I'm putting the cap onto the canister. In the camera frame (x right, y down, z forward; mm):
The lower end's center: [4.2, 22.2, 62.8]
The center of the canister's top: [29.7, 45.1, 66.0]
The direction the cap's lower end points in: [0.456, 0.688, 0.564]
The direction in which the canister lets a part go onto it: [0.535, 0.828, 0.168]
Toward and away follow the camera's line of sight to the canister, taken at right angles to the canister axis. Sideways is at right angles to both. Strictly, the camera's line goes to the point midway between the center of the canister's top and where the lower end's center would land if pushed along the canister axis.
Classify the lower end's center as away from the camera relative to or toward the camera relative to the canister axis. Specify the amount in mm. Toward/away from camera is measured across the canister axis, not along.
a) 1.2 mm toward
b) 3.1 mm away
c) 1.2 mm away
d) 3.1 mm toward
b

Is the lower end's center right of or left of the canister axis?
left

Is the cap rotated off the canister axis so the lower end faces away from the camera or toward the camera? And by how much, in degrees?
25° away
